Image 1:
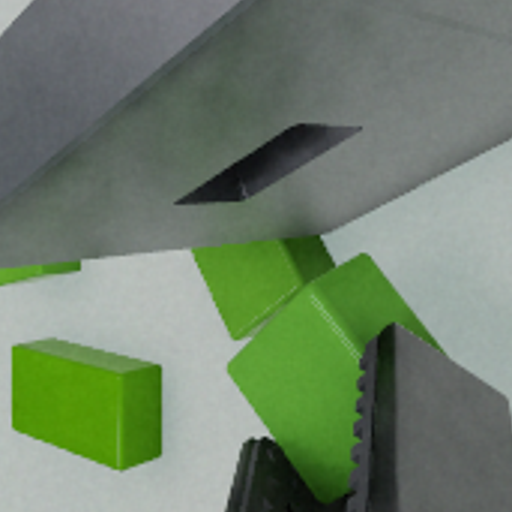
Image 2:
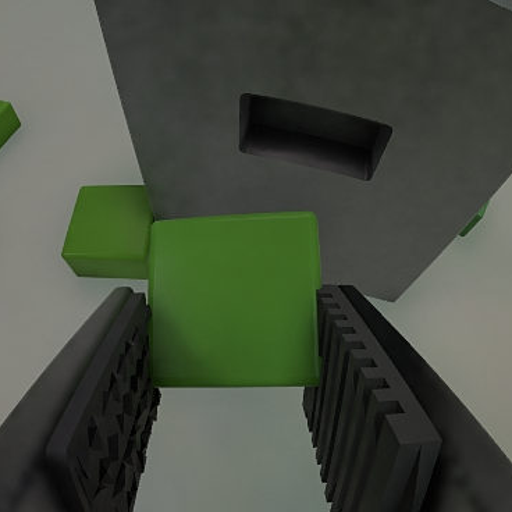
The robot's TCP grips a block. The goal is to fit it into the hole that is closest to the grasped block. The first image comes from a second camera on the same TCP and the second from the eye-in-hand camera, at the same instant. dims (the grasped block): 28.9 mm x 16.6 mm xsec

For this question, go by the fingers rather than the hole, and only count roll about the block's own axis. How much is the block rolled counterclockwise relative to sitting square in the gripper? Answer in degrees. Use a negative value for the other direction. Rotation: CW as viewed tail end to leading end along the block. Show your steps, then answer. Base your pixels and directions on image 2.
Across its leading end, its midline runs from [162, 235] to [314, 226]
Square in the fingers, that would run from [160, 231] to [313, 230]
So it's rolled about 8° counterclockwise
Final answer: 8
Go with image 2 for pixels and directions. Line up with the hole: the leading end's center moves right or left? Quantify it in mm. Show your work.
Leading end at [236, 229], hole at [311, 138]
Gap along the axis ≈ 21.7 mm
Pushed straight in, it lands at [260, 149]
Its miss has a component of 46.9 px left
Scale that way ≈ 4.84 px/mm
Offset = 46.9 / 4.84 = 9.7 mm
Final answer: 9.7 mm right
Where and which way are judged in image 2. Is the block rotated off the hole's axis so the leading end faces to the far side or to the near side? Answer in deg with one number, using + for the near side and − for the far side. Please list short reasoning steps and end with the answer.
If it were straight, the block would be seen about 58° from end-on
It's seen about 69° from end-on
Its tail end leans 69 - 58 = 11° to the far side, so its leading end points to the near side
Final answer: 11
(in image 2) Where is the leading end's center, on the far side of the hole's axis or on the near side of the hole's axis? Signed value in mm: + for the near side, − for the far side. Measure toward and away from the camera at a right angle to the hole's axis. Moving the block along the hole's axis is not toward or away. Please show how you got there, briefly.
Image 2: leading end at [236, 229], hole at [311, 138]
Image 1: leading end at [292, 309], hole at [266, 166]
Let g be the gap along the axis, d the offset away from image 2's camera, and s the offset to the right in image 2
s ≈ -9.7 mm
In image 2 it looks 19.3 mm out along the axis: 0.68 g + 0.73 d + 0.06 s = 19.3
In image 1 it looks 23.9 mm out along the axis: 0.96 g + 0.23 d - 0.16 s = 23.9
Solving: g = 21.6 mm, d = 7.1 mm
Final answer: -7.1
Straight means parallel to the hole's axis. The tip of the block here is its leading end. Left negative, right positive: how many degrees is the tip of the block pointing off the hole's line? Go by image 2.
-15°
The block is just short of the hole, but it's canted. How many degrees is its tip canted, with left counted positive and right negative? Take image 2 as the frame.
+15°
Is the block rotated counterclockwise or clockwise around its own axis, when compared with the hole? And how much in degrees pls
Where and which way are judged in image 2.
7 deg counterclockwise
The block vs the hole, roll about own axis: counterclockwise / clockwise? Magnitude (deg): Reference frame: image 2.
7 deg counterclockwise
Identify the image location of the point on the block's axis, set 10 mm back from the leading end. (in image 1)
[328, 357]
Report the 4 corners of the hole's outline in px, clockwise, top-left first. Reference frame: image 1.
[170, 205], [296, 123], [366, 127], [243, 201]
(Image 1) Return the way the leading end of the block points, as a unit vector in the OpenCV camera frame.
[-0.60, -0.77, 0.20]
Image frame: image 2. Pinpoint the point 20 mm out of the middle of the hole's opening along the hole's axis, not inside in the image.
[296, 215]
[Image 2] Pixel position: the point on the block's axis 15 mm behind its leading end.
[238, 308]
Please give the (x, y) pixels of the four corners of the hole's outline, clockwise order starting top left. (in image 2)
[239, 92], [394, 127], [369, 182], [238, 152]
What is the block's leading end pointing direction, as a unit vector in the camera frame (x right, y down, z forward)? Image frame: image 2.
[-0.01, -0.99, 0.11]
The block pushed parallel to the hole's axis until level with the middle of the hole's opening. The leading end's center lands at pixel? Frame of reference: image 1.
[252, 191]
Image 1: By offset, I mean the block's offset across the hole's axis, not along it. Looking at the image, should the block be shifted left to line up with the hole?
No
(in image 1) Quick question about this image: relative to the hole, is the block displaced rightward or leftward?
It's displaced leftward.
